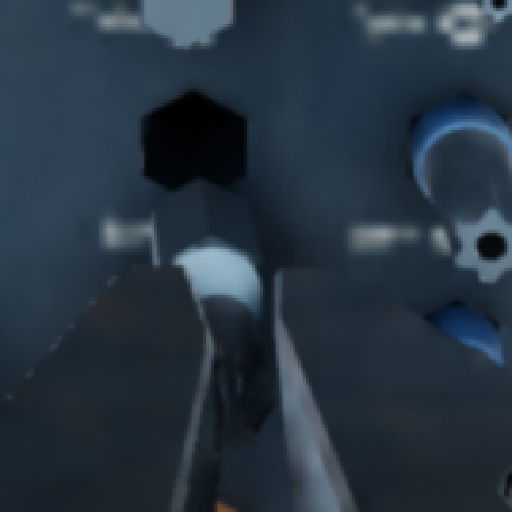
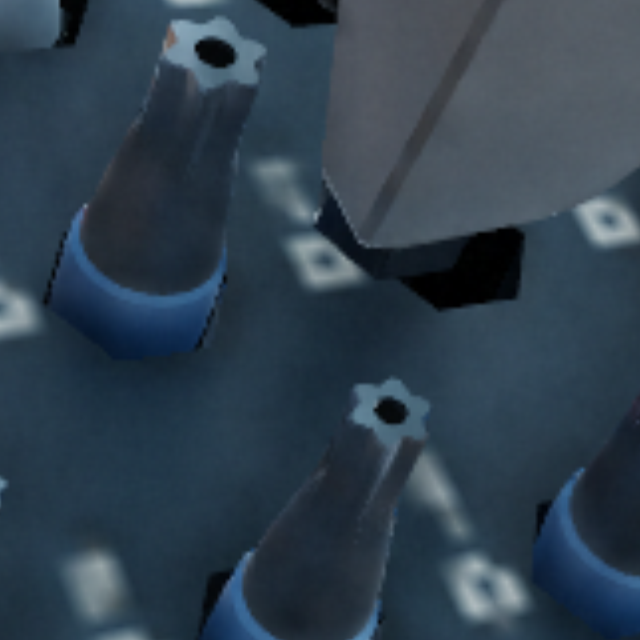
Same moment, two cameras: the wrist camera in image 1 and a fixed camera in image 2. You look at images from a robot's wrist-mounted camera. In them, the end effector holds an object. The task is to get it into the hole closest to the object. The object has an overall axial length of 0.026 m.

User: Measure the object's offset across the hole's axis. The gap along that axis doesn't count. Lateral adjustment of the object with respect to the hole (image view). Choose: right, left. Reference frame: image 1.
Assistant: Left

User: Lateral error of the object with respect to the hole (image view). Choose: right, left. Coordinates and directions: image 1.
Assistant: Right

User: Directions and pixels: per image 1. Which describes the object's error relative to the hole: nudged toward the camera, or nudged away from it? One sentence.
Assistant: It's nudged away from the camera.

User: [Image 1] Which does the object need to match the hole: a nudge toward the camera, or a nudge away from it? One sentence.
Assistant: It needs a nudge toward the camera.

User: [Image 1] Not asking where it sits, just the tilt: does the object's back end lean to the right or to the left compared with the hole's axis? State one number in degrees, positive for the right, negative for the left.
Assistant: 6

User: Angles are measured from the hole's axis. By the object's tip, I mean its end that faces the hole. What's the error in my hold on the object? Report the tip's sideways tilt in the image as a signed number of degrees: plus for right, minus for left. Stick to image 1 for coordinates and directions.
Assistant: -6°
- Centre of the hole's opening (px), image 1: (194, 146)
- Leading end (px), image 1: (199, 224)
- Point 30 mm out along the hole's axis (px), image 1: (177, 372)
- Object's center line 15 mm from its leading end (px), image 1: (218, 335)
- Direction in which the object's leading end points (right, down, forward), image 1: [-0.04, -0.24, 0.97]
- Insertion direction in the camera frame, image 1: [0.06, -0.24, 0.97]
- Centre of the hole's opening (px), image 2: (449, 246)
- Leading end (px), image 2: (384, 223)
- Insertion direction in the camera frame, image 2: [-0.39, 0.68, 0.62]
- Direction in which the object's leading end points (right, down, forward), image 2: [-0.43, 0.60, 0.67]
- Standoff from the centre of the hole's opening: 2.8 mm
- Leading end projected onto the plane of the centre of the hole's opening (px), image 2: (366, 265)
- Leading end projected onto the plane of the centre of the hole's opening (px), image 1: (200, 206)

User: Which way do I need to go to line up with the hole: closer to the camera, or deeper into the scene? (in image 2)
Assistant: Deeper into the scene.
